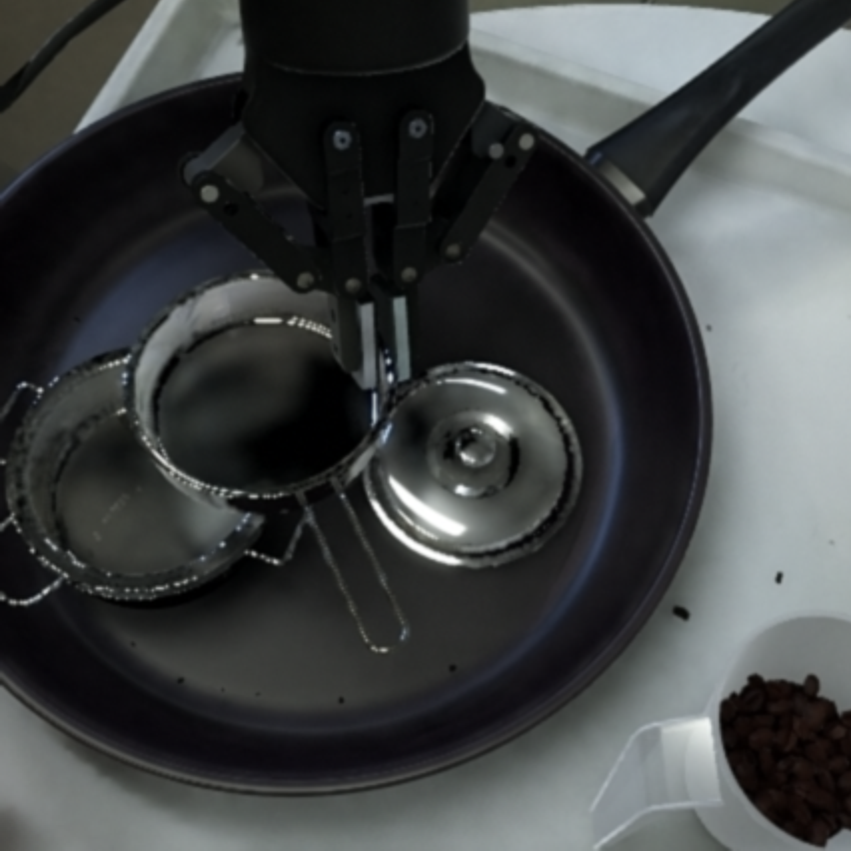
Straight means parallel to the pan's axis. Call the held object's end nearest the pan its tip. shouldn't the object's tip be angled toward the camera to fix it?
no

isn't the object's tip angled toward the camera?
yes

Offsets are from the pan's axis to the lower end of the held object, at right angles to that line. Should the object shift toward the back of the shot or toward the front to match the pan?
Toward the back

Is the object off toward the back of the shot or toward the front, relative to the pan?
Toward the front

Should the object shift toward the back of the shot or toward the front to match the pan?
Toward the back

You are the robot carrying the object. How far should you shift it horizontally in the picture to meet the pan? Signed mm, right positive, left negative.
+20.2 mm

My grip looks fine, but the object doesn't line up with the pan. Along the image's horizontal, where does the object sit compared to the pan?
To the left of it.
